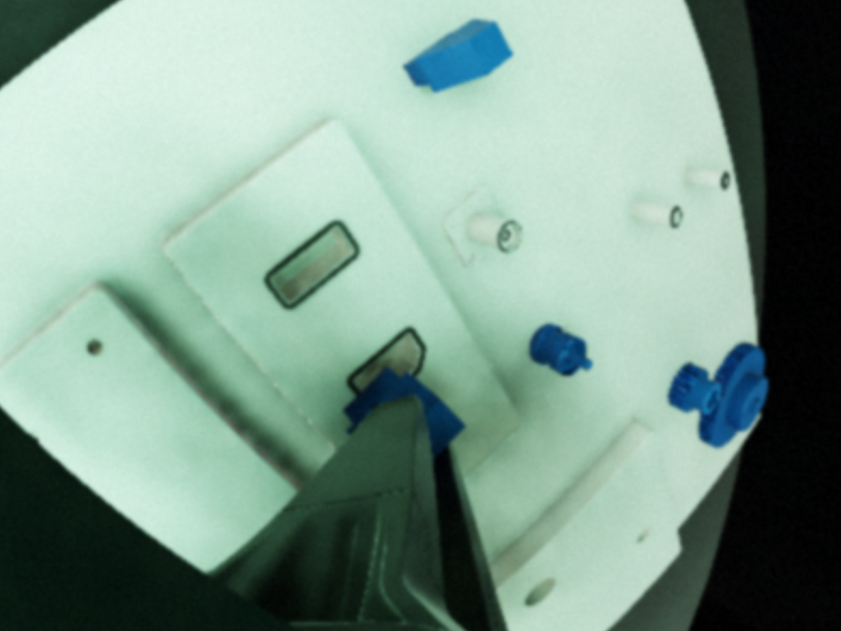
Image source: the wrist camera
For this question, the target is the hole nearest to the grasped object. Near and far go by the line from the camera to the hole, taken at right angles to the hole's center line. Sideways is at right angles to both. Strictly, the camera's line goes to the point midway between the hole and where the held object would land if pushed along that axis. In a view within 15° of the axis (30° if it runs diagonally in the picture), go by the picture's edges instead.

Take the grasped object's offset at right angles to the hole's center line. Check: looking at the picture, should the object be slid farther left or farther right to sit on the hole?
Farther right

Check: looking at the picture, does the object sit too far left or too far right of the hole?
Too far left

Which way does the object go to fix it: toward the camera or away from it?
Toward the camera, 2.0 mm.

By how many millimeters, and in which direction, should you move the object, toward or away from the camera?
2.0 mm toward the camera
